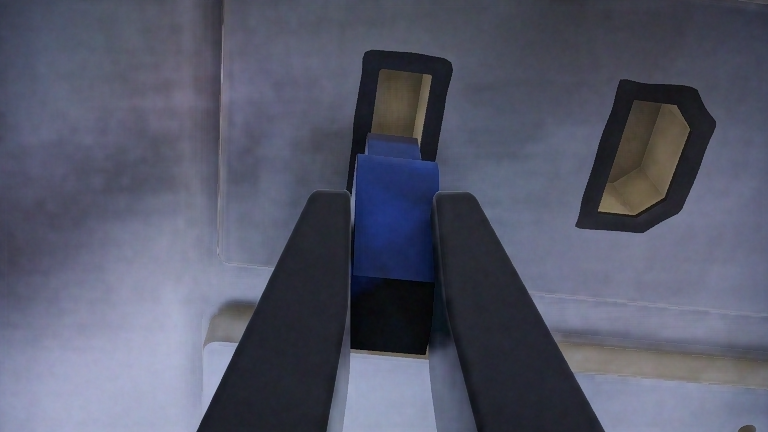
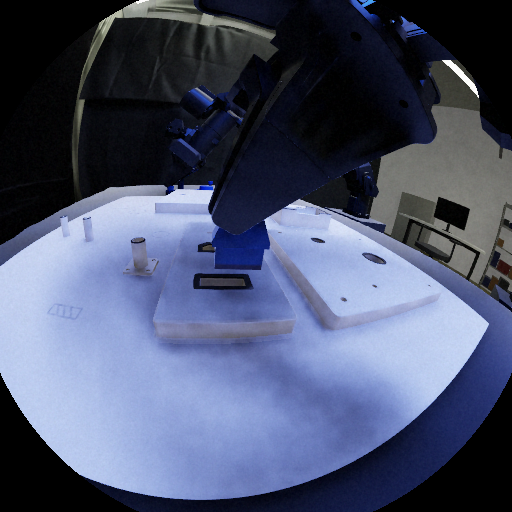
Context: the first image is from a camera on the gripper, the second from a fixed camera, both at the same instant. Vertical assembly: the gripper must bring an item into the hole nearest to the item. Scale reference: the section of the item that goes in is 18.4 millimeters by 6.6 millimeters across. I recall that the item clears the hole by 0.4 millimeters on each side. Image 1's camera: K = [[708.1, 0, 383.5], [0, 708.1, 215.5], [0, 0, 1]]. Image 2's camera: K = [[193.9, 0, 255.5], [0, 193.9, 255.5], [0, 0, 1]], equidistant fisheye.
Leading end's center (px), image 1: [383, 197]
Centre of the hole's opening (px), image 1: [396, 137]
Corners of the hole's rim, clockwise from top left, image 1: [379, 67], [433, 74], [411, 199], [361, 194]
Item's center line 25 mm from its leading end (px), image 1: [390, 312]
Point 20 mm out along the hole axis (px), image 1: [403, 205]
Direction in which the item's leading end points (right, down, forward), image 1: [-0.03, -0.51, 0.86]
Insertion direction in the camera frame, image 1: [-0.03, -0.50, 0.87]
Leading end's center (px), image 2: [237, 265]
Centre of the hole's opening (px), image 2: [222, 281]
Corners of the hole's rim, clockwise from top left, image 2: [199, 276], [243, 276], [246, 286], [199, 285]
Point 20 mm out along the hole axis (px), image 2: [225, 236]
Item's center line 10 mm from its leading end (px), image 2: [239, 242]
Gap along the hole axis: 8.3 mm
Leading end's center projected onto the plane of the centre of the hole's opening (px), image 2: [235, 282]
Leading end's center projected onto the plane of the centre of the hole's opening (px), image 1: [382, 170]
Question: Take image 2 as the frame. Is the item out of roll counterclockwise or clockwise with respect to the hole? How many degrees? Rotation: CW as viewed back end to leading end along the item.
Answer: 0°
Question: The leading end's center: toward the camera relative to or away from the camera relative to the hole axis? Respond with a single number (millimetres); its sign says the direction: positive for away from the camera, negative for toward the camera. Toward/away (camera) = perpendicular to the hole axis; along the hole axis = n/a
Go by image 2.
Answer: -0.6
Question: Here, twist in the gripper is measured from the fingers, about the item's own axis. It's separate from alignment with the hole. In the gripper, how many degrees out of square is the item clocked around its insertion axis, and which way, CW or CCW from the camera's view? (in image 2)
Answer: 6° CW
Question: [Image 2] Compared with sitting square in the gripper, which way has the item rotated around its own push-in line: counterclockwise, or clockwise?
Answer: It has rotated clockwise, by 6 degrees.
